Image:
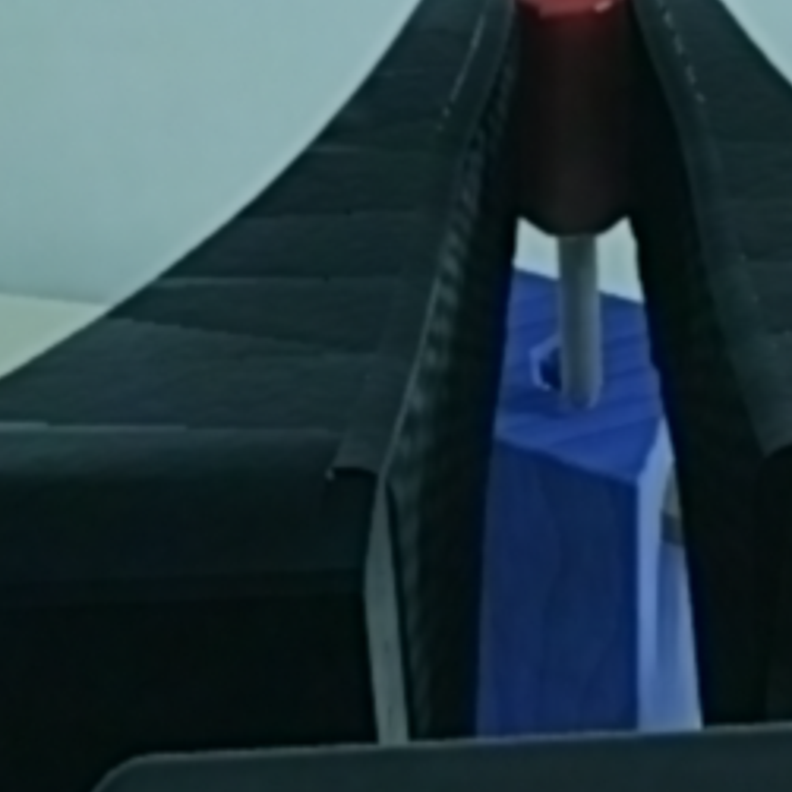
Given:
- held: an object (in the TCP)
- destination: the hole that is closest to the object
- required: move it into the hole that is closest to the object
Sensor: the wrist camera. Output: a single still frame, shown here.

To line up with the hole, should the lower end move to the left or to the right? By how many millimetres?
2 mm left

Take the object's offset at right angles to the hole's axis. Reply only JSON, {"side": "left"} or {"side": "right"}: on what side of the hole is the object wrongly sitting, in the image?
{"side": "right"}

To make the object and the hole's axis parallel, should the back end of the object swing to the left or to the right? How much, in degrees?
1° right

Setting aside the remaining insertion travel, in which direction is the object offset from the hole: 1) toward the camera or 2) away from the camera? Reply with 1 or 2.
1

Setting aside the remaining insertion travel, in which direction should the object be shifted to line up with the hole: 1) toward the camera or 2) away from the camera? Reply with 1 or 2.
2
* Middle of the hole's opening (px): (566, 361)
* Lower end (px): (582, 403)
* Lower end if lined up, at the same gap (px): (566, 352)
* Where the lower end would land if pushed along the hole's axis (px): (582, 413)
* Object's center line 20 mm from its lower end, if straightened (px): (578, 234)
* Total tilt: 1°
